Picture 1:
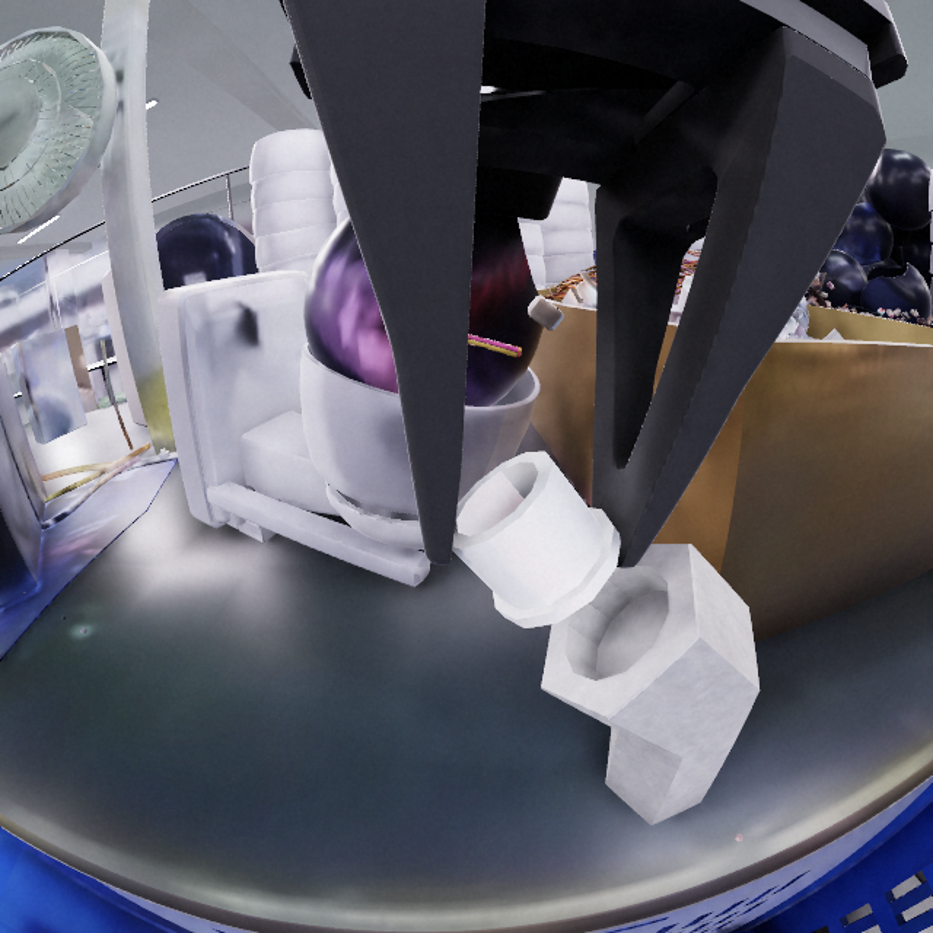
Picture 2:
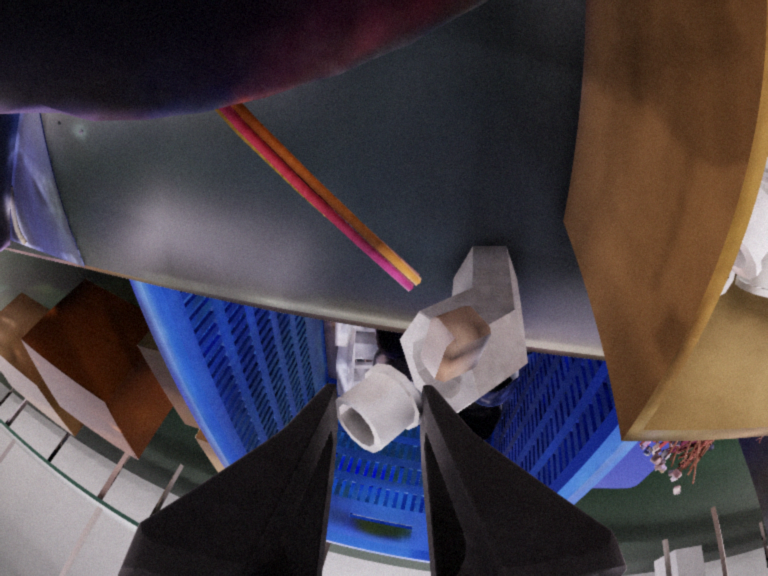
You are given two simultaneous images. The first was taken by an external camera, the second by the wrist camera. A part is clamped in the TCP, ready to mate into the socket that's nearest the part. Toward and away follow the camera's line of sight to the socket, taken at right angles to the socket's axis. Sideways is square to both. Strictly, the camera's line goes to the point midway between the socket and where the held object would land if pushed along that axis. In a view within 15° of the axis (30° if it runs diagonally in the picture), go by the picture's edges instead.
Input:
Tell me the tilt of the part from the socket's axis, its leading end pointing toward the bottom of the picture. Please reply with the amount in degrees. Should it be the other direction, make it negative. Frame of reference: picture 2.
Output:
-9
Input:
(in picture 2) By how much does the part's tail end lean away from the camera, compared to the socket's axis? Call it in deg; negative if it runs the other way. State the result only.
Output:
-4
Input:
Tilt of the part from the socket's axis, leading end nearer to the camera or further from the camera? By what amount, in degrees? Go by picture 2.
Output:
4 degrees further
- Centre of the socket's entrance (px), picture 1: (614, 620)
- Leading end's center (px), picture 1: (558, 568)
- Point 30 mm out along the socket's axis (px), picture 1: (500, 531)
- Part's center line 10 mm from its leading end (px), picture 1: (523, 529)
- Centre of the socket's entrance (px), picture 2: (435, 366)
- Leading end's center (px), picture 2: (396, 395)
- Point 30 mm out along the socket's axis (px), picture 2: (362, 405)
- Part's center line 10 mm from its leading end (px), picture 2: (373, 412)
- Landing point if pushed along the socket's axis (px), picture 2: (438, 371)
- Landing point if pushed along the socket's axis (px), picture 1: (622, 619)
